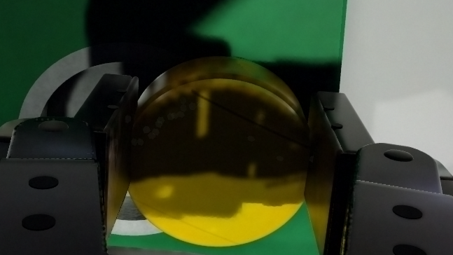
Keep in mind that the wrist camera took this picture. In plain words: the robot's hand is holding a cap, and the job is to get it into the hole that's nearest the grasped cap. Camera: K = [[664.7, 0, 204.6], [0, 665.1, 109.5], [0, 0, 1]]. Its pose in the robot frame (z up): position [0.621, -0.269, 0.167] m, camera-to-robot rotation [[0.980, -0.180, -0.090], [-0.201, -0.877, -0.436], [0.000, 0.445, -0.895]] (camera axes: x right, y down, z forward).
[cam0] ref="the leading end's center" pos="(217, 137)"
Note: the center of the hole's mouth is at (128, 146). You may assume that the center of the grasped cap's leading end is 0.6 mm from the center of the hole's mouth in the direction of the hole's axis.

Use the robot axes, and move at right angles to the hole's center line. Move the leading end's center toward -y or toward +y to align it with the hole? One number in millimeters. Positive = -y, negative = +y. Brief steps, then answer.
Move to the right ≈ -20.1 mm, along [0.95, -0.30, 0.00]
Move further from the camera ≈ 4.6 mm, along [-0.30, -0.95, 0.00]
y: -20.1 × -0.3 + 4.6 × -0.95 = 1.7 mm
Final answer: -1.7

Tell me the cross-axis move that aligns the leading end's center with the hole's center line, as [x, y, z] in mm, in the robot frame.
[-20.6, 1.6, 0.0]

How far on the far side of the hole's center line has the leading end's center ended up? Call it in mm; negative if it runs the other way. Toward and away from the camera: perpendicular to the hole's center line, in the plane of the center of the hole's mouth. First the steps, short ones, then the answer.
Leading end at (217, 137), hole at (128, 146)
Gap along the axis ≈ 0.6 mm
Pushed straight in, it lands at (217, 136)
Its miss has a component of 17.4 px nearer to the camera
Scale that way ≈ 3.83 px/mm
Offset = 17.4 / 3.83 = 4.5 mm
Final answer: -4.5

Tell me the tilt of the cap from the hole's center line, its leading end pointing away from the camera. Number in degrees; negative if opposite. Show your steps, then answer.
If it were straight, the cap would be seen about 29° from end-on
It's seen about 30° from end-on
Its rear end leans 30 - 29 = 1° further from the camera, so its leading end points nearer to the camera
Final answer: -1

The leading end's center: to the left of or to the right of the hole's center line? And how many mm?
20.1 mm right

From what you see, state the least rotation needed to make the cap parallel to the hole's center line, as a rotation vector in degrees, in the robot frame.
[-1, 1, 0]

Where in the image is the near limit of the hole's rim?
(132, 62)

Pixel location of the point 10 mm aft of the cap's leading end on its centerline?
(218, 160)

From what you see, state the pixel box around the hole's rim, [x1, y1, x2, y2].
[37, 61, 218, 220]

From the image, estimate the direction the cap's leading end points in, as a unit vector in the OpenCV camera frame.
[0.01, -0.46, 0.89]

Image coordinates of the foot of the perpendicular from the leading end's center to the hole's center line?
(127, 147)

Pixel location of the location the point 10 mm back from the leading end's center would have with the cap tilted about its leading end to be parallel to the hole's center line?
(218, 160)

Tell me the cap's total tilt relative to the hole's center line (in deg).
1
